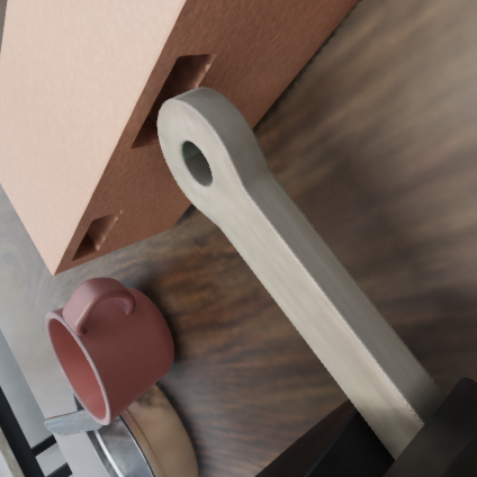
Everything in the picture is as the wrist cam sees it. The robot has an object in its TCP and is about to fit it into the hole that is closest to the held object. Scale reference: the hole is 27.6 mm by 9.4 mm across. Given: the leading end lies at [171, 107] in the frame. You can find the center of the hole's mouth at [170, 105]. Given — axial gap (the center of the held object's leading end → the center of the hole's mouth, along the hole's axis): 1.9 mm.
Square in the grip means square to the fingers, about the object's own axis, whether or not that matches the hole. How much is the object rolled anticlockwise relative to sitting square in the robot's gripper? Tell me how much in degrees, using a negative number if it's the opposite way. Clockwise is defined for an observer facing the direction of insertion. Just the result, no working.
-3
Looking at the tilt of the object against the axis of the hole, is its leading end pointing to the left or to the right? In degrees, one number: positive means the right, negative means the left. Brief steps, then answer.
Leading end at [171, 107]
50 mm back along its center line: [331, 315]
If it were straight, that would be at [314, 328]
The difference has a component of 20.9 px to the right
At about 5.54 px/mm, that's 20.9 / 5.54 = 3.8 mm
Its rear end leans asin(3.8 / 50) = 4° that way, so its leading end points to the left
Answer: -4
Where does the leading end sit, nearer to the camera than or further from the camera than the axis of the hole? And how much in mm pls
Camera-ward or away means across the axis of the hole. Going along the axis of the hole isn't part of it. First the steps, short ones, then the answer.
Leading end at [171, 107], hole at [170, 105]
Gap along the axis ≈ 1.9 mm
Pushed straight in, it lands at [166, 100]
Its miss has a component of 6.1 px nearer to the camera
Scale that way ≈ 2.43 px/mm
Offset = 6.1 / 2.43 = 2.5 mm
Answer: 2.5 mm nearer
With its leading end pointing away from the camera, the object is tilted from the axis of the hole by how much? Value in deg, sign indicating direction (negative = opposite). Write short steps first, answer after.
Leading end at [171, 107]
50 mm back along its center line: [331, 315]
If it were straight, that would be at [314, 328]
The difference has a component of 0.5 px further from the camera
At about 0.64 px/mm, that's 0.5 / 0.64 = 0.8 mm
Its rear end leans asin(0.8 / 50) = 1° that way, so its leading end points nearer to the camera
Answer: -1
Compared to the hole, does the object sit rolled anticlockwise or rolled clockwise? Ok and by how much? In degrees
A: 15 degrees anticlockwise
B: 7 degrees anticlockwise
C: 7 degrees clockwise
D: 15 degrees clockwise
A
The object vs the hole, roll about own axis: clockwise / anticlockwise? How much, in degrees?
15 degrees anticlockwise
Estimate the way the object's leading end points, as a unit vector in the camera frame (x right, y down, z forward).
[-0.60, -0.79, 0.12]
